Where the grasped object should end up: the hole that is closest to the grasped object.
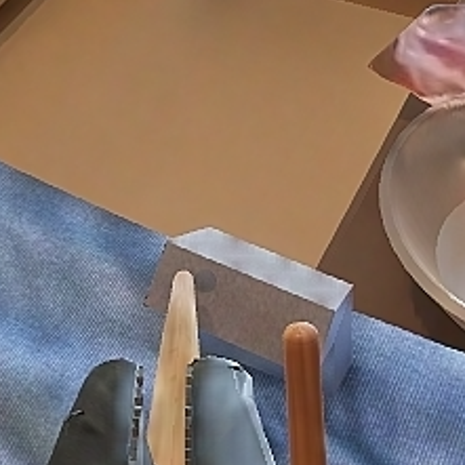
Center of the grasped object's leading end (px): (183, 280)
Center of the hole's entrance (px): (205, 281)
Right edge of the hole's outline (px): (216, 281)
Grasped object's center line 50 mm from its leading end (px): (182, 305)
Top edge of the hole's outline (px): (205, 269)
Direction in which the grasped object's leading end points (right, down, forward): [-0.01, 0.18, 0.98]
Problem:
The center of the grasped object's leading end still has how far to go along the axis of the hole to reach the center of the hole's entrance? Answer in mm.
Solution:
Hard to tell from nearly end-on: about 0 to 31 mm. A look from the side would help.
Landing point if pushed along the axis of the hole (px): (191, 276)
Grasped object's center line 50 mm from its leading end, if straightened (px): (134, 304)
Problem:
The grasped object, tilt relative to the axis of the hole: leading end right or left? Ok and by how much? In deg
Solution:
Left, 13.6°
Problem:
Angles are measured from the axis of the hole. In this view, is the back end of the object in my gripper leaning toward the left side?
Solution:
No
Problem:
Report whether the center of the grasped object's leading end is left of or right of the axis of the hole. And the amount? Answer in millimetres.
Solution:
Left, 4.3 mm
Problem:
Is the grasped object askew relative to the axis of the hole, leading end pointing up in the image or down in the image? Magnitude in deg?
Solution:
Up, 0.2°
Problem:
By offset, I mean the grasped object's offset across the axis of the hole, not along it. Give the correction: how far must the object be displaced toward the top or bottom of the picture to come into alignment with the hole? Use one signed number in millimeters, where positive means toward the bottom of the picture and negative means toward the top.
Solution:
+1.1 mm
